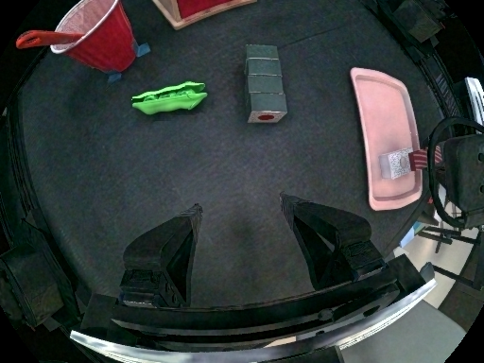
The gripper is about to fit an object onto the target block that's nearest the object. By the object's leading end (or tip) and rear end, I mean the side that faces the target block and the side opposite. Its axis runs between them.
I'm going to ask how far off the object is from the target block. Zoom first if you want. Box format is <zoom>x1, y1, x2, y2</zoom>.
<zoom>350, 110, 450, 210</zoom>
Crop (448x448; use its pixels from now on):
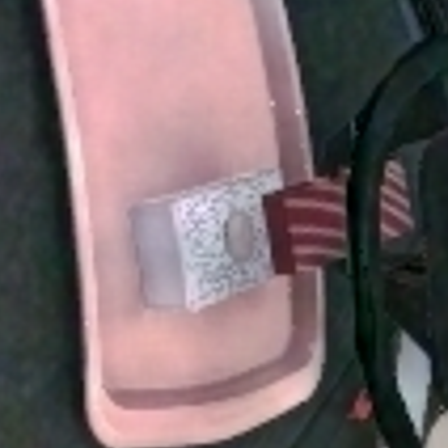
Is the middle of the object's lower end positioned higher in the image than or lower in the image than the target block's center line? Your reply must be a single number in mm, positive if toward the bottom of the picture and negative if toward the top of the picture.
-4.9
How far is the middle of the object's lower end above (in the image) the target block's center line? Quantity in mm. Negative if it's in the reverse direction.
4.9
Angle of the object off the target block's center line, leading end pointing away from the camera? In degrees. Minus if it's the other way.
7
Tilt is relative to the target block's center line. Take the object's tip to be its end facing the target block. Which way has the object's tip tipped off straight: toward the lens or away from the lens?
Away from the lens, by 7°.
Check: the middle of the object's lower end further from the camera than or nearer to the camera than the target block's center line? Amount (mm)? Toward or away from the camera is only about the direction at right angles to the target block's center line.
Can't tell exactly from this view: somewhere between 6.0 mm further and 17.0 mm further. A closer look or another angle would help.
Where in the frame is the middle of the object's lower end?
x=331, y=213
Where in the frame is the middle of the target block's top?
x=242, y=236
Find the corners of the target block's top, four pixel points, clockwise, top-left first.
x=173, y=199, x=282, y=167, x=299, y=268, x=192, y=315
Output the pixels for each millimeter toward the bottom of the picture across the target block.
3.0
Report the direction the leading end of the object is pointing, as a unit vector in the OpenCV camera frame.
[0.05, -0.05, 1.00]
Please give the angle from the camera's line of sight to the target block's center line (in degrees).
54°
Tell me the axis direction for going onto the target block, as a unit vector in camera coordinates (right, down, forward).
[-0.07, -0.02, 1.00]
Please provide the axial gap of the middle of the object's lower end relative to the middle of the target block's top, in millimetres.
31.7 mm
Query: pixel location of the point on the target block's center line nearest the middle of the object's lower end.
x=313, y=230
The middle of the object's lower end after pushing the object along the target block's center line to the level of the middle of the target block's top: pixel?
x=262, y=220
